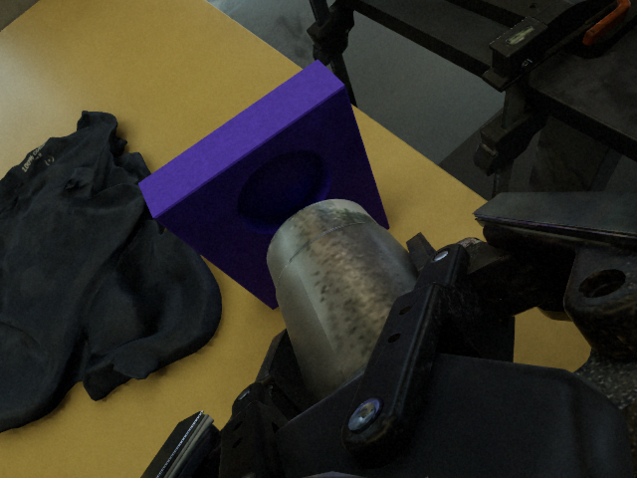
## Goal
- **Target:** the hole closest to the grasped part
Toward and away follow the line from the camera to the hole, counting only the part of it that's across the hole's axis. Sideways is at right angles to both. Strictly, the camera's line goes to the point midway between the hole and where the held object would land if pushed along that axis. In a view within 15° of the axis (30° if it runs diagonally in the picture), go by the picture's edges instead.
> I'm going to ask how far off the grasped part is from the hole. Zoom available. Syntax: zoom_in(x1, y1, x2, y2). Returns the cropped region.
zoom_in(130, 80, 500, 450)
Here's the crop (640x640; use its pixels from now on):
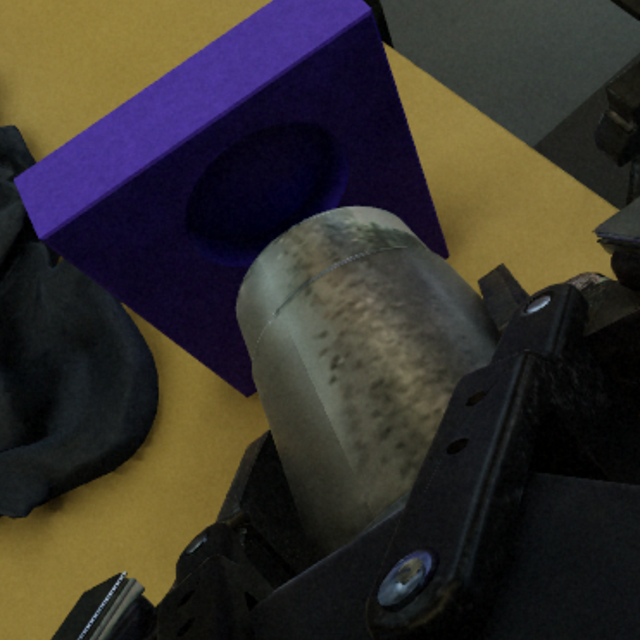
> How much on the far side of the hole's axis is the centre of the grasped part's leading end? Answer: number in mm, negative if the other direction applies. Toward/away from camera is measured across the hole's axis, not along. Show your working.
Leading end at (324, 278), hole at (270, 199)
Gap along the axis ≈ 35.3 mm
Pushed straight in, it lands at (261, 189)
Its miss has a component of 13.6 px closer to the camera
Scale that way ≈ 2.31 px/mm
Offset = 13.6 / 2.31 = 5.9 mm
So: -5.9
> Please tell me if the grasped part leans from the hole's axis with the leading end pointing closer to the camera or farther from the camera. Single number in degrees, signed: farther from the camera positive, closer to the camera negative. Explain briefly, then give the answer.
If it were straight, the grasped part would be seen about 58° from end-on
It's seen about 54° from end-on
Its back end leans 58 - 54 = 4° closer to the camera, so its leading end points farther from the camera
So: 4
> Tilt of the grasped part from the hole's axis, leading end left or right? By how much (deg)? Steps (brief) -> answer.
Leading end at (324, 278)
50 mm back along its center line: (427, 442)
If it were straight, that would be at (439, 440)
The difference has a component of 10.9 px left
At about 4.73 px/mm, that's 10.9 / 4.73 = 2.3 mm
Its back end leans asin(2.3 / 50) = 3° that way, so its leading end points right
So: right, 3°
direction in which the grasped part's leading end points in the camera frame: [-0.43, -0.69, 0.58]
